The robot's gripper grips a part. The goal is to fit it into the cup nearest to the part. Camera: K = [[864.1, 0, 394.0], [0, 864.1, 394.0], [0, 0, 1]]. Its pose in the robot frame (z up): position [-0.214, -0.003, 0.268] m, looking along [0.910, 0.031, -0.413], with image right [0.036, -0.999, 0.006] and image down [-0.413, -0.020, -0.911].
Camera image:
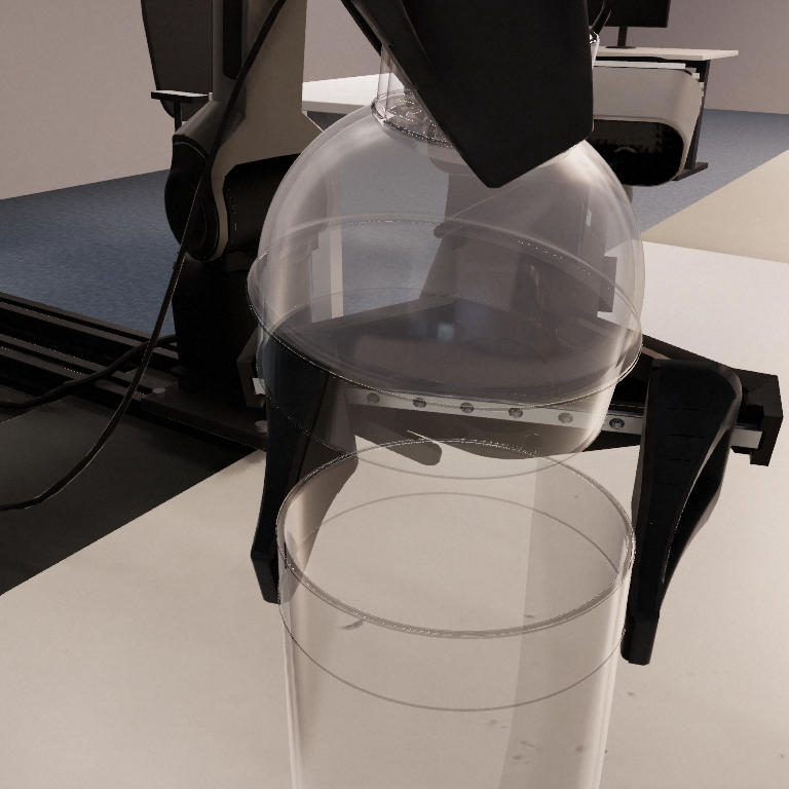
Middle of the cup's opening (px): (453, 519)
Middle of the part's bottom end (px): (432, 368)
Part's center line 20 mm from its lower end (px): (446, 291)
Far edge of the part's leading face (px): (440, 292)
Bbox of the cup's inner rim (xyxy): [284, 441, 627, 630]
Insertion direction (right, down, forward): [-0.01, 0.91, 0.41]
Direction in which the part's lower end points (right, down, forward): [-0.12, 0.83, 0.54]
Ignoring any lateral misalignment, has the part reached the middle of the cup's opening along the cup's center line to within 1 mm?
No
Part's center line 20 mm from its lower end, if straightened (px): (435, 285)
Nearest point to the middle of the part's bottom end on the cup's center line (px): (459, 379)
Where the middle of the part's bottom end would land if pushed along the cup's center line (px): (429, 505)
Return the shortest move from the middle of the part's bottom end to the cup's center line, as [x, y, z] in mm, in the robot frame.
[-5.8, -5.9, 0.0]
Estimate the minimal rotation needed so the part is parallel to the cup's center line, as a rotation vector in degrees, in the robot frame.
[-7, 8, 0]
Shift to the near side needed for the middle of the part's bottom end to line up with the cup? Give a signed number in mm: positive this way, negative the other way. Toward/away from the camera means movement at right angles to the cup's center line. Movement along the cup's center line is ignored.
5.7
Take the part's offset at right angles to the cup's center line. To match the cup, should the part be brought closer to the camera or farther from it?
Closer
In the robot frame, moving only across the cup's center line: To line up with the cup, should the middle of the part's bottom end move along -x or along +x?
-x
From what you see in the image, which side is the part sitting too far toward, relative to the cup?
The left
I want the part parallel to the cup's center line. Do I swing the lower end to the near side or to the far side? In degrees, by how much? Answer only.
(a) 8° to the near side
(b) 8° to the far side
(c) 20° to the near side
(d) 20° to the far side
a
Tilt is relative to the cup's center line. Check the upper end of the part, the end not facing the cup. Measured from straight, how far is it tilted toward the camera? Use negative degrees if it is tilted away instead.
8°
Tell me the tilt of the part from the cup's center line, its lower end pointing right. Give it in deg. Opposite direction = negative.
-7
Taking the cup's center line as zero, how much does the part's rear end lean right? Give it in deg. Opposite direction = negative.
7
